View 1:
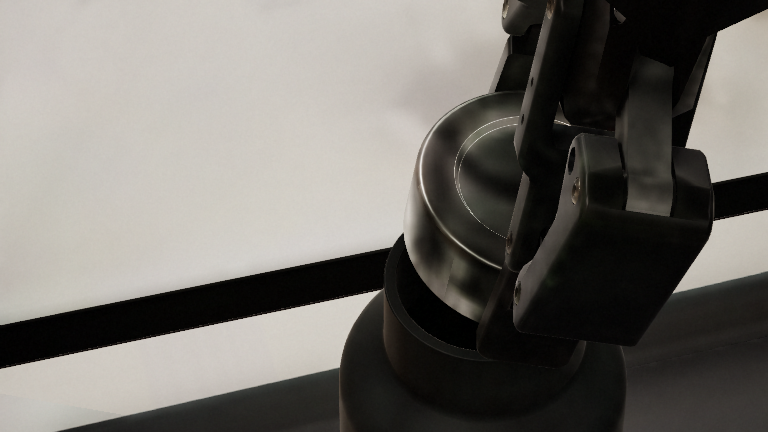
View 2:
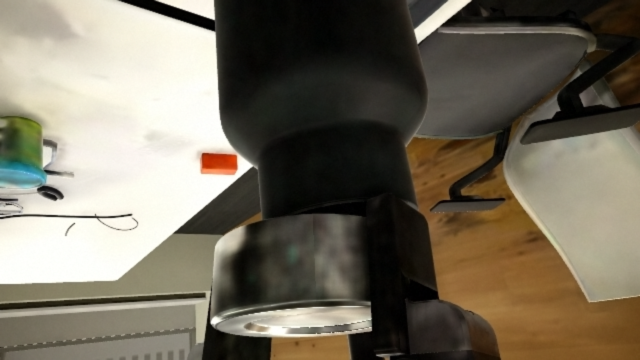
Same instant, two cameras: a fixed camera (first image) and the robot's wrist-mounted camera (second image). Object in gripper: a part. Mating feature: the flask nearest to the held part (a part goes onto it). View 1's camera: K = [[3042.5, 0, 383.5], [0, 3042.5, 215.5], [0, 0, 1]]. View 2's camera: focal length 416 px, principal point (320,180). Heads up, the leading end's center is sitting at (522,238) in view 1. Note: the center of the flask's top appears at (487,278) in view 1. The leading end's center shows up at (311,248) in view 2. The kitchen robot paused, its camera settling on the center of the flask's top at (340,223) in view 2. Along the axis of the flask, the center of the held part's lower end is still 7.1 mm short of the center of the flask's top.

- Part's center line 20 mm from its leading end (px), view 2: (314,317)
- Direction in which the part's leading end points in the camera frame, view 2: [-0.05, -0.89, 0.45]
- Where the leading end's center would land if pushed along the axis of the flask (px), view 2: (309,225)
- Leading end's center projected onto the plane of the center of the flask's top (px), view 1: (520,258)
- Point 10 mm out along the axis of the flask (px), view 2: (345,255)

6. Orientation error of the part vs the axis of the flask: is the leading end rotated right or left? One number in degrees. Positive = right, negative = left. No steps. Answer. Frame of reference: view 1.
-8

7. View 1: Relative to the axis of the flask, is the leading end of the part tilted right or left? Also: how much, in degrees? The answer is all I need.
Left, 8 degrees

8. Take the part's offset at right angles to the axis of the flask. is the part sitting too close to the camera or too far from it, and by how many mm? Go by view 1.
too far from the camera, 6.6 mm

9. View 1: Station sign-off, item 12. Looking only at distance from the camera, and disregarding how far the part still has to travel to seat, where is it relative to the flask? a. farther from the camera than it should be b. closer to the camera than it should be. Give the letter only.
a
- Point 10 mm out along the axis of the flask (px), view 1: (488,251)

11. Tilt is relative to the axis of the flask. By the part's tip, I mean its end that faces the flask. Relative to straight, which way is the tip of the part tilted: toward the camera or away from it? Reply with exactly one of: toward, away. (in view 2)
away

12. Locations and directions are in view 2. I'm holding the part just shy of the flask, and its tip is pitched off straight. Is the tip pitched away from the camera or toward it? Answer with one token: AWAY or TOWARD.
AWAY
